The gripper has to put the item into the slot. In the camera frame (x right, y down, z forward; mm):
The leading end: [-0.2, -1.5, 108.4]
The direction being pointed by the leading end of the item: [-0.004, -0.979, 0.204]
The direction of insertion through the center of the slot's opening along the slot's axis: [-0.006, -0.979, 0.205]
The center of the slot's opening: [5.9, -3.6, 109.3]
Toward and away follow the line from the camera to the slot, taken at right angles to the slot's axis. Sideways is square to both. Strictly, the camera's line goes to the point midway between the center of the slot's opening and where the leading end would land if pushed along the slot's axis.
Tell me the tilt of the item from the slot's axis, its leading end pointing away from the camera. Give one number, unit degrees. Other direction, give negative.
0
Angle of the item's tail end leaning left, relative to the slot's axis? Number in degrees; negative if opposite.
0
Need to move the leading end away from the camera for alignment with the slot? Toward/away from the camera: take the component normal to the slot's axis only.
yes
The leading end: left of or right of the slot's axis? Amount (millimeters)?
left, 6 mm
